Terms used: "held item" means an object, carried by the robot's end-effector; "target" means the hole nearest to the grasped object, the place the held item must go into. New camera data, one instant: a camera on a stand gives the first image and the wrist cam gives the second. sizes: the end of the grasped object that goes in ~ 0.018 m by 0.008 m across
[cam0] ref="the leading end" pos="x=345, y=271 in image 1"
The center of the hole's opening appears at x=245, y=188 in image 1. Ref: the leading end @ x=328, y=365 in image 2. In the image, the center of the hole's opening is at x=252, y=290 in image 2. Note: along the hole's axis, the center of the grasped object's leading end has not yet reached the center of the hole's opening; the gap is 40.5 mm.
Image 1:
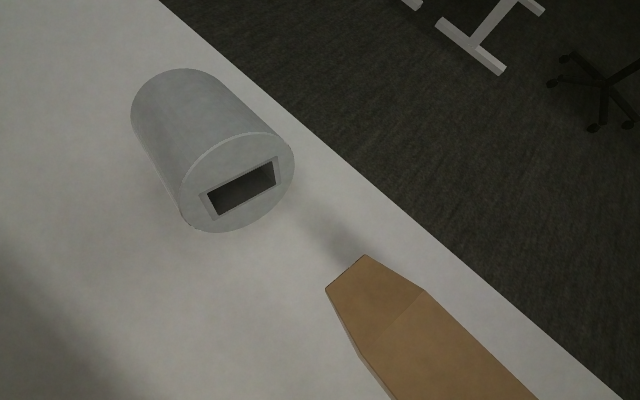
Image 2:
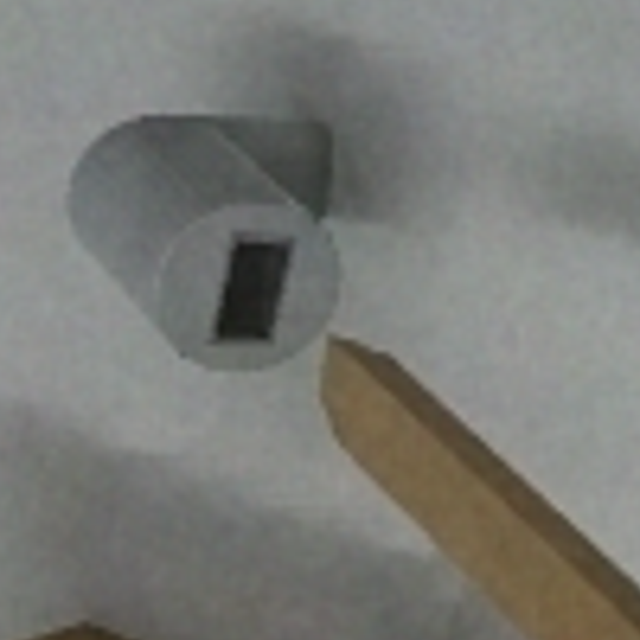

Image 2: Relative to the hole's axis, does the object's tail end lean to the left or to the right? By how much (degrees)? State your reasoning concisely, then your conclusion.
Leading end at x=328, y=365
50 mm back along its center line: x=470, y=504
If it were straight, that would be at x=468, y=506
The difference has a component of 3.5 px to the right
At about 6.0 px/mm, that's 3.5 / 6.0 = 0.6 mm
Its tail end leans asin(0.6 / 50) = 1° that way, so its leading end points to the left
=> 1° right
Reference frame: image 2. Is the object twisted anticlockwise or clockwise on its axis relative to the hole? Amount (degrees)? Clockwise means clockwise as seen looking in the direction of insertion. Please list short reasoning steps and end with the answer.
Across its leading end, its midline runs from x=323, y=395 to x=333, y=333
Matched to the hole, that would run from x=320, y=395 to x=336, y=333
So it's rolled about 5° anticlockwise
=> 5° anticlockwise
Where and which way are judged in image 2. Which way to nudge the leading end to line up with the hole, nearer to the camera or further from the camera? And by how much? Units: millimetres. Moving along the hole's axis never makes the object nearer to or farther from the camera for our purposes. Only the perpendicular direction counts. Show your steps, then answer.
Image 2: leading end at x=328, y=365, hole at x=252, y=290
Image 1: leading end at x=345, y=271, hole at x=245, y=188
Let g be the gap along the axis, d the offset away from image 2's camera, and s the offset to the right in image 2
s ≈ 0.3 mm
In image 2 it looks 18.0 mm out along the axis: 0.58 g + 0.81 d = 18.0
In image 1 it looks 5.7 mm across the axis (right is positive): -0.8 d + 0.6 s = 5.7
Solving: g = 40.7 mm, d = -6.9 mm
=> 6.9 mm further
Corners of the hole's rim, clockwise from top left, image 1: x=206, y=193, x=272, y=160, x=276, y=184, x=218, y=216
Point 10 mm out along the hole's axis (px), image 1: x=261, y=209
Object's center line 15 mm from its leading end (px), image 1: x=395, y=327
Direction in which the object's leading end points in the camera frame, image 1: [-0.63, -0.63, 0.45]
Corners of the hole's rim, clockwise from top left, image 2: x=235, y=239, x=290, y=245, x=268, y=339, x=214, y=336
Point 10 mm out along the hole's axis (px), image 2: x=275, y=313
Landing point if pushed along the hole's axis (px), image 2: x=232, y=268
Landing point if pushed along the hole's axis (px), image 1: x=255, y=170
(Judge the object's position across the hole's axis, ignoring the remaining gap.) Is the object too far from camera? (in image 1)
No
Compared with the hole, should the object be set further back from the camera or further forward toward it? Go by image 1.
Further back
